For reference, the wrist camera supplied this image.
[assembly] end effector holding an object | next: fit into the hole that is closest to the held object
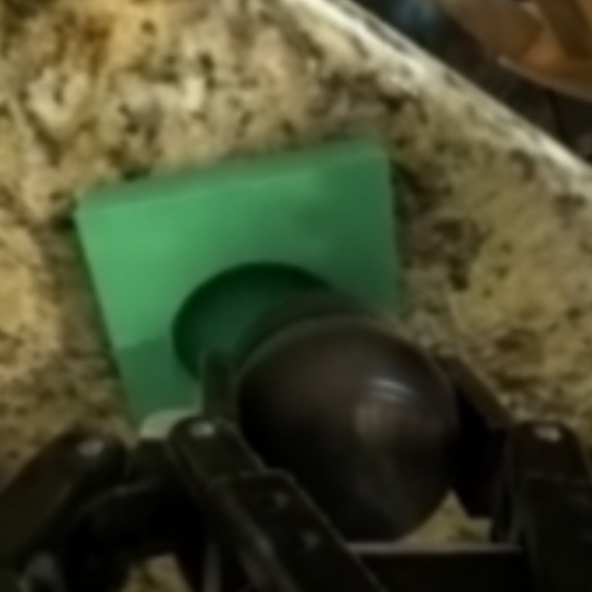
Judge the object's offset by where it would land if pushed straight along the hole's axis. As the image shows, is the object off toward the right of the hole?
Yes

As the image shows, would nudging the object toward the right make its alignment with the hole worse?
Yes

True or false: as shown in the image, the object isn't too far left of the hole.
True
